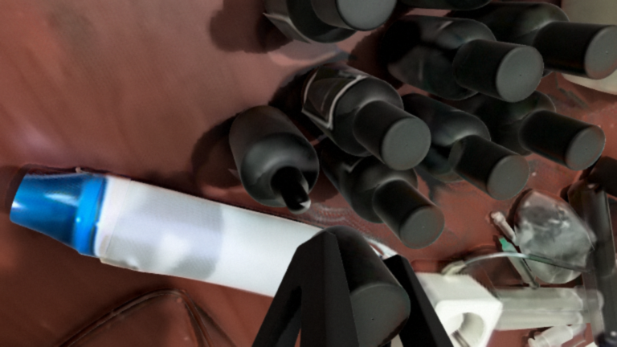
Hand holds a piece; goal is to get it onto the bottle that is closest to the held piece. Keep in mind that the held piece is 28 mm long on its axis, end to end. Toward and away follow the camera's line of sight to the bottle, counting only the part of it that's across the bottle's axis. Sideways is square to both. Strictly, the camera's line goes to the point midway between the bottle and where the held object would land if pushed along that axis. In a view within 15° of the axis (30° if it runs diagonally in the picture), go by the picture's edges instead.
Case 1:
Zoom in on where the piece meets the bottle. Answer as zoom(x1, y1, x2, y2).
zoom(220, 120, 420, 320)
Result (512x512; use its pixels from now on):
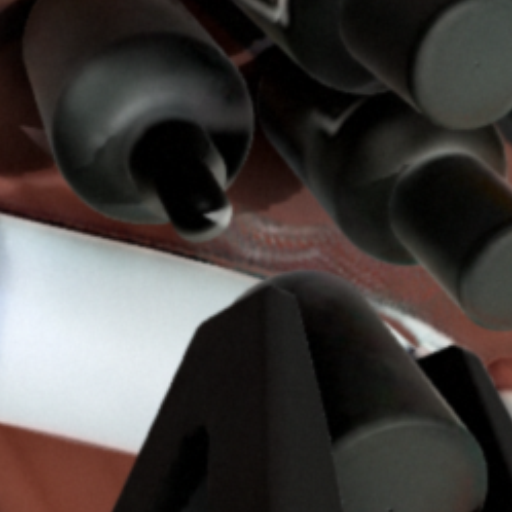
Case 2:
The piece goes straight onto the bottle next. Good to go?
Yes. It's lined up and straight, so slide it straight on.
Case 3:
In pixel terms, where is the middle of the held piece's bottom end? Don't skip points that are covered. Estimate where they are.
(290, 345)
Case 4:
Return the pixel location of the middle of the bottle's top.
(201, 214)
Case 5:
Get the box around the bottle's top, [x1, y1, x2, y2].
[171, 186, 231, 242]
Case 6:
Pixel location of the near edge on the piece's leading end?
(254, 281)
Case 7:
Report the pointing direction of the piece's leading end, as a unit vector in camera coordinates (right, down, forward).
[-0.28, -0.37, 0.88]
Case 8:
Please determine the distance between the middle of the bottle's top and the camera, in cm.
15.3 cm
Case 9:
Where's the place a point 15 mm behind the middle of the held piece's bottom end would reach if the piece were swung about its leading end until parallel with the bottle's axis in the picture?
(336, 425)
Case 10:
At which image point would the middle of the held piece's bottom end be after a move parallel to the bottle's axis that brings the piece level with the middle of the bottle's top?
(216, 217)
